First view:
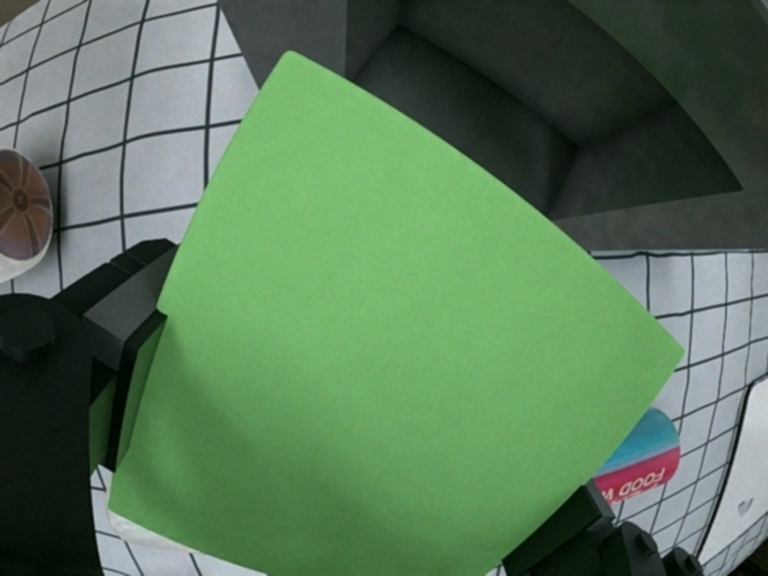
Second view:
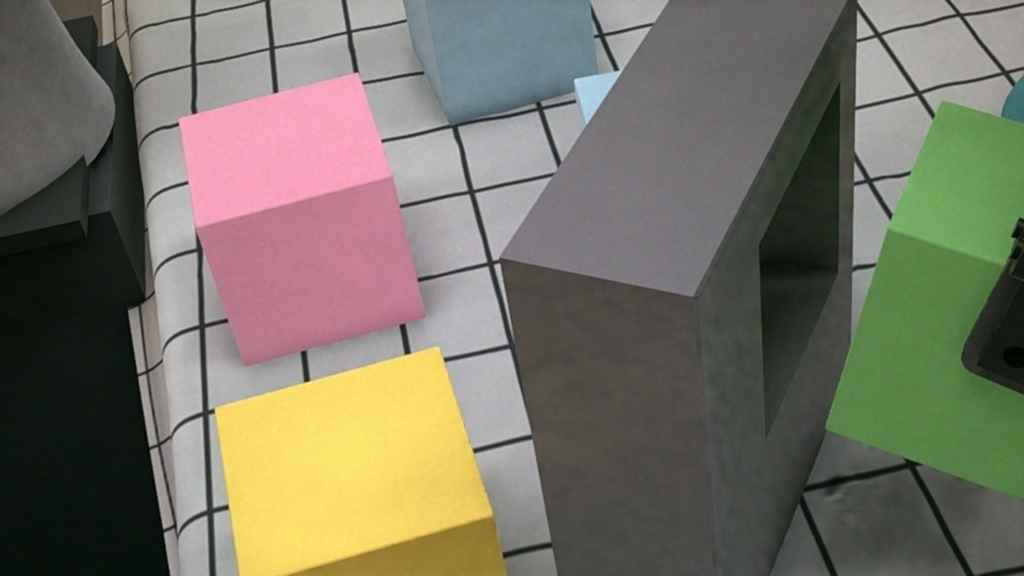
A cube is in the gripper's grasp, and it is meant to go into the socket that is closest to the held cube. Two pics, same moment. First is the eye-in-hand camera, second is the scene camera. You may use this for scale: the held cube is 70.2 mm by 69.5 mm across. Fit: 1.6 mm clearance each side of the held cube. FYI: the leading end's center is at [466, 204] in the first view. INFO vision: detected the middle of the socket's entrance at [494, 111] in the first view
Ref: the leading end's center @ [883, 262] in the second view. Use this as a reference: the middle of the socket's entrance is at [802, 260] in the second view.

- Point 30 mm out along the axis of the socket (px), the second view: [910, 280]
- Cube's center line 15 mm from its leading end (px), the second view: [936, 280]
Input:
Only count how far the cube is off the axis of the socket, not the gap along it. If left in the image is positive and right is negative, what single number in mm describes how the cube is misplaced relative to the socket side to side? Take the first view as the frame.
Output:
-5 mm
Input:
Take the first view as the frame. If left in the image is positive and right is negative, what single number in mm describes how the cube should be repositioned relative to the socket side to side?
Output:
+5 mm
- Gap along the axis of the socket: 22 mm
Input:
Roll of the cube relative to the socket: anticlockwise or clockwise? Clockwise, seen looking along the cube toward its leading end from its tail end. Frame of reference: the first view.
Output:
Clockwise
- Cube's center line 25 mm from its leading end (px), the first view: [399, 310]
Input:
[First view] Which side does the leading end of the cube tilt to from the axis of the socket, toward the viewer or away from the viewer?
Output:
Toward
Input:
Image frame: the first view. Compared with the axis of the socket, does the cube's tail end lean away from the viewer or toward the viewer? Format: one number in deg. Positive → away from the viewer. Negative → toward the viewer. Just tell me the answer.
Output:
11
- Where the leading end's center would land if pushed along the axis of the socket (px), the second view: [807, 248]
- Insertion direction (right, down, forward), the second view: [-0.90, -0.19, 0.39]
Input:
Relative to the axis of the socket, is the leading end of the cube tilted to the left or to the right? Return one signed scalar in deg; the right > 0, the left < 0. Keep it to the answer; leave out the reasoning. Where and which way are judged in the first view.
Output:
1
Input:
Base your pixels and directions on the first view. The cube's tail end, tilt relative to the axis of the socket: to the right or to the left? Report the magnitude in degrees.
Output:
Left, 1°
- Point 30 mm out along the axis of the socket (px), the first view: [424, 228]
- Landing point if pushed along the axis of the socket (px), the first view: [513, 122]
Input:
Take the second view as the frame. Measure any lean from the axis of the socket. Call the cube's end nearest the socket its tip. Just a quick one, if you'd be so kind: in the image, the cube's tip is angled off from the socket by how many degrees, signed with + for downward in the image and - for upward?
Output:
-8°
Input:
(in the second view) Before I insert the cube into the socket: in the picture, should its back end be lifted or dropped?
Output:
Lifted
